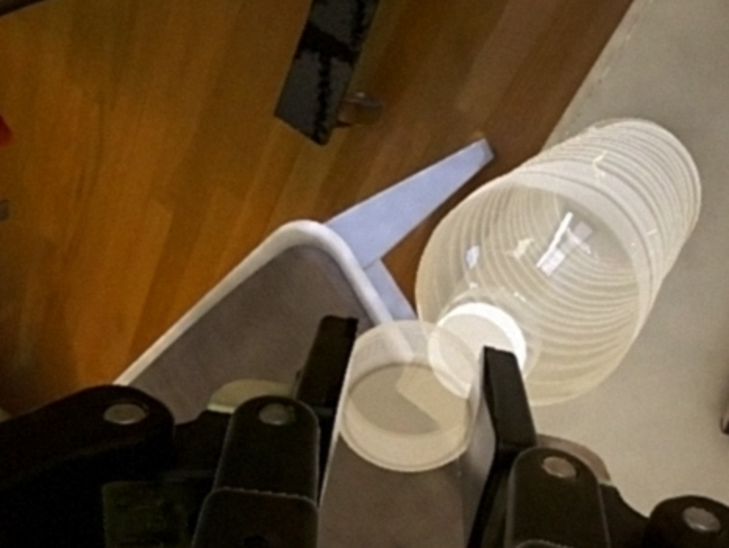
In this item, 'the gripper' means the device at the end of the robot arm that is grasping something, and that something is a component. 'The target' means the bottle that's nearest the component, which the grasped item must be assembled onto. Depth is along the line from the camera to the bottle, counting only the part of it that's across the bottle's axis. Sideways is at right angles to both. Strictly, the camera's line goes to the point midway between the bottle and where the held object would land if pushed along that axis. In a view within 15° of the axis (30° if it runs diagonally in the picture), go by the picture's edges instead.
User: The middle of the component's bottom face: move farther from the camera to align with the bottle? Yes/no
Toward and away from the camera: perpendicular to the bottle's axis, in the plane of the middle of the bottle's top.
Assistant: yes
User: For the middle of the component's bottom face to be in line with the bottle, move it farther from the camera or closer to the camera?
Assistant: farther
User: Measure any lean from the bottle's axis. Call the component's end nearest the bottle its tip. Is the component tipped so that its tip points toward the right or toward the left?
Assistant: Its tip points toward the left.
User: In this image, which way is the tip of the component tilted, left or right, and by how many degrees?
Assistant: Left, 21.4 degrees
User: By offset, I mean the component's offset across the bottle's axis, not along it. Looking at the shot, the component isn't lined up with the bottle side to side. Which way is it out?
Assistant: Left
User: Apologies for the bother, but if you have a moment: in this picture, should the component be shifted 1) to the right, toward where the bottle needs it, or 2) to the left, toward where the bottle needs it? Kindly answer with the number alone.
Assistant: 1
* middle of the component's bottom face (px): (410, 383)
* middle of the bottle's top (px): (471, 358)
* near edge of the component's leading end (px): (452, 331)
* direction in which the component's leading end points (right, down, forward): [0.07, -0.58, 0.81]
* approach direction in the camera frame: [0.44, -0.44, 0.78]
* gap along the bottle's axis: 28.2 mm
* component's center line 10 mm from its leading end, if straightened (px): (386, 406)
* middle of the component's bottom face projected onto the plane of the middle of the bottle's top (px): (463, 330)
